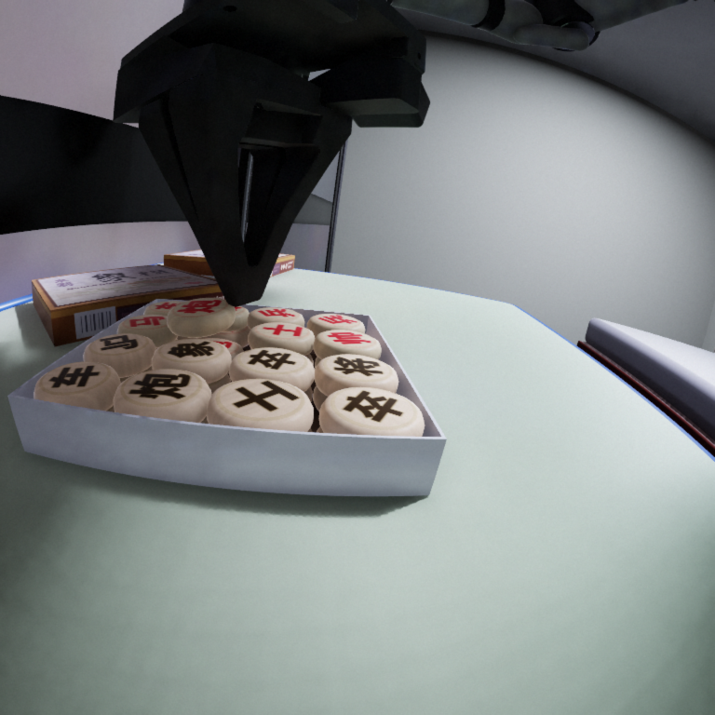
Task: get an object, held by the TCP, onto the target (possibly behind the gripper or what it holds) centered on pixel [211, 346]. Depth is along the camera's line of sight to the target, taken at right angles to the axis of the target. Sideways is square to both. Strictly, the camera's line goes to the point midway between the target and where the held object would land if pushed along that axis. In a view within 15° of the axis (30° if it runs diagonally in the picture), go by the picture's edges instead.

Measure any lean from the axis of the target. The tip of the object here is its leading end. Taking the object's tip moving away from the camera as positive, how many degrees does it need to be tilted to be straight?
-5°

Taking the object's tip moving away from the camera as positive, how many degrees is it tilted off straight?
5°

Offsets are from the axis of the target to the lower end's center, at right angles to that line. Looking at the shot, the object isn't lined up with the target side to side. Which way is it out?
Left

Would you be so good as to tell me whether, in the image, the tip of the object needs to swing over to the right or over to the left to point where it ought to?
It needs to swing 7° over to the left.

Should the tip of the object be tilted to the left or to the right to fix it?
The tip should be tilted to the left.

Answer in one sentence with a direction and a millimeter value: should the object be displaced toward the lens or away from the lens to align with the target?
It should be displaced 1.9 mm away from the lens.
